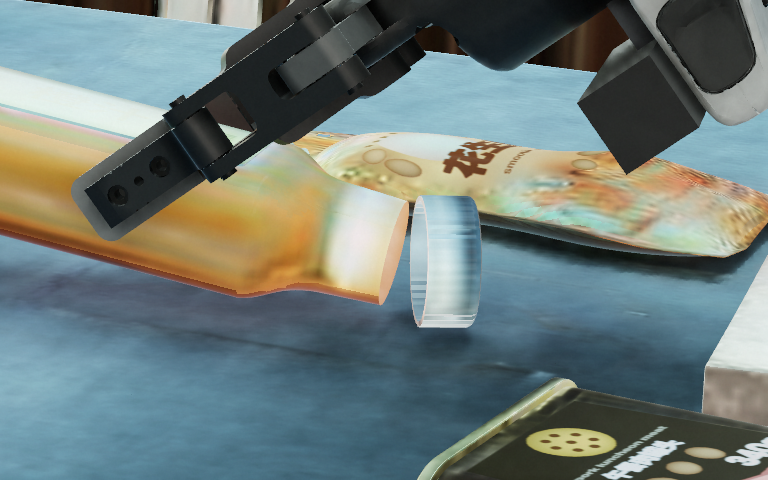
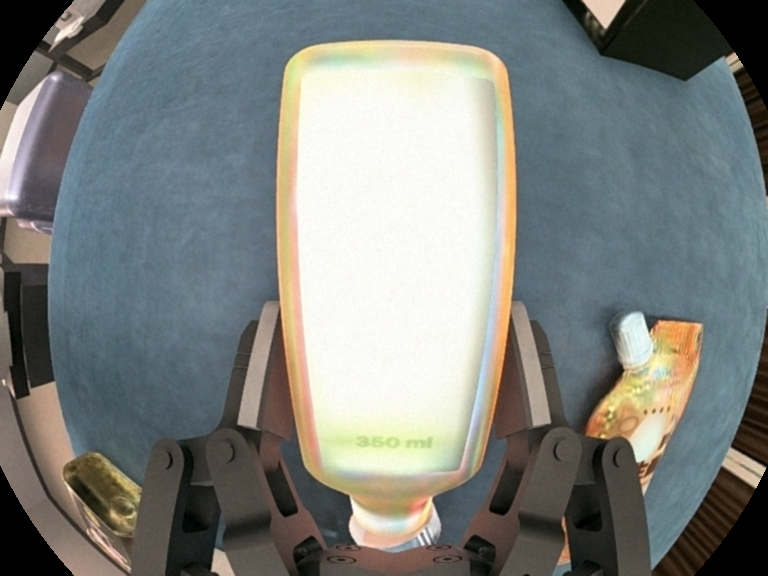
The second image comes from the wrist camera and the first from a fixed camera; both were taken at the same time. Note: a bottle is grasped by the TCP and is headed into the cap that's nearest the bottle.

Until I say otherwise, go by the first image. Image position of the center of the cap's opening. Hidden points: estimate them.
(419, 261)

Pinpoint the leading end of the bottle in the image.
(394, 253)

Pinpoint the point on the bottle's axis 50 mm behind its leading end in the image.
(239, 212)

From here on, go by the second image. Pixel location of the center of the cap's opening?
(390, 515)

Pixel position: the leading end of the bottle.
(390, 506)

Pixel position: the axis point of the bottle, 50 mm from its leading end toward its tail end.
(393, 423)

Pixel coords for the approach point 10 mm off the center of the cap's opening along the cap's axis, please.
(383, 501)

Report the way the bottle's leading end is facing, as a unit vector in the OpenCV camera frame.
[0.00, 0.98, 0.20]

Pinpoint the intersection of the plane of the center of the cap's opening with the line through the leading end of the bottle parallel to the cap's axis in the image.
(395, 516)

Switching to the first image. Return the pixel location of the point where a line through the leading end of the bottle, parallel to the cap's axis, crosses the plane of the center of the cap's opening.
(418, 253)

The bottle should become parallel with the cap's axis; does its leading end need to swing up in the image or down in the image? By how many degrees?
Up, 14°

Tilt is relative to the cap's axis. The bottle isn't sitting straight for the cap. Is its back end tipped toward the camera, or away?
Away

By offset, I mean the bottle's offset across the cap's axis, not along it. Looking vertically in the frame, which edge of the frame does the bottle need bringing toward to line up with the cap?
The bottom edge

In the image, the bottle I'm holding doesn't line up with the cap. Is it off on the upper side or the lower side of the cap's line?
upper

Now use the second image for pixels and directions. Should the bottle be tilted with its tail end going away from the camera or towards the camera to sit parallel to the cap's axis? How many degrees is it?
Away, 15°
